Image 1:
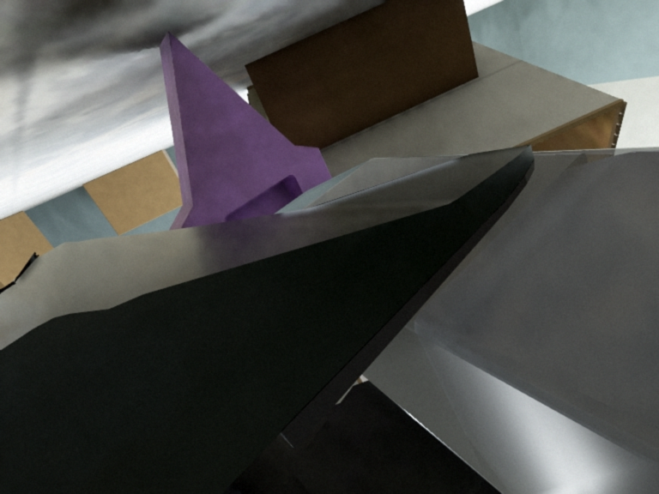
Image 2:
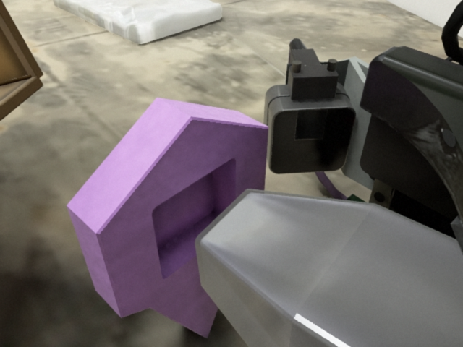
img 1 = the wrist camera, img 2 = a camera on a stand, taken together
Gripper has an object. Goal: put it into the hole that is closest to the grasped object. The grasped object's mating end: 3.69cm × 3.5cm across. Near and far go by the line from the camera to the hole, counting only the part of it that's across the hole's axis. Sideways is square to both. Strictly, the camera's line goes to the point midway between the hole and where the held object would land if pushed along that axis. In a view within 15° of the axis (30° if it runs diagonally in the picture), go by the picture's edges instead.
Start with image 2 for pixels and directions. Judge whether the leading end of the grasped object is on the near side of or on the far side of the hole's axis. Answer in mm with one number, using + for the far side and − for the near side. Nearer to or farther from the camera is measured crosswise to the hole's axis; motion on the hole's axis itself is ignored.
-1.9
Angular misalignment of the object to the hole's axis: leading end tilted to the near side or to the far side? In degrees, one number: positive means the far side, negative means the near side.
-3
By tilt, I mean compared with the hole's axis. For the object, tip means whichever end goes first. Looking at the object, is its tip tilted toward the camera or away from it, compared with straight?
toward
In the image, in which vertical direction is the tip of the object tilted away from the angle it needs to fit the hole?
Down
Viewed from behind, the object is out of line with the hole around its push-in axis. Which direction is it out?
Counterclockwise
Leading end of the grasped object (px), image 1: [298, 234]
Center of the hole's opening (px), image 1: [279, 229]
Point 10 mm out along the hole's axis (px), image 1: [289, 231]
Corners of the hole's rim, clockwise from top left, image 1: [222, 217], [292, 172], [325, 238], [265, 286]
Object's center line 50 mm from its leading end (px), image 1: [362, 257]
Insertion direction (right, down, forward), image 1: [-0.59, -0.12, 0.80]
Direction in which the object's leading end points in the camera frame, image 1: [-0.51, -0.19, 0.84]
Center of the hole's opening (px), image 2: [199, 219]
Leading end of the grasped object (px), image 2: [225, 237]
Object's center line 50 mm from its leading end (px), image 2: [349, 310]
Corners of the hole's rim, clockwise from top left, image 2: [150, 210], [235, 156], [235, 225], [162, 280]
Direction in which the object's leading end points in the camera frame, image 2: [-0.79, -0.39, 0.47]
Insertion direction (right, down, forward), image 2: [-0.72, -0.45, 0.53]
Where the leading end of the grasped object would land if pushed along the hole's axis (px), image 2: [197, 217]
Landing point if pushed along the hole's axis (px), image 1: [282, 231]
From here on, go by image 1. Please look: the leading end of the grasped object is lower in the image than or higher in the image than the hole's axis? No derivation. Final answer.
Lower
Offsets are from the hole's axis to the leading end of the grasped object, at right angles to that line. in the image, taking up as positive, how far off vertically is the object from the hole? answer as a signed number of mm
-0.7 mm
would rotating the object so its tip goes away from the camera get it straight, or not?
no
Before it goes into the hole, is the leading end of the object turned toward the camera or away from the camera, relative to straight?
away
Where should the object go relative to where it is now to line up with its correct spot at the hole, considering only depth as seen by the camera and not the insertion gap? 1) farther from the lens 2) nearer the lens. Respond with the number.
2
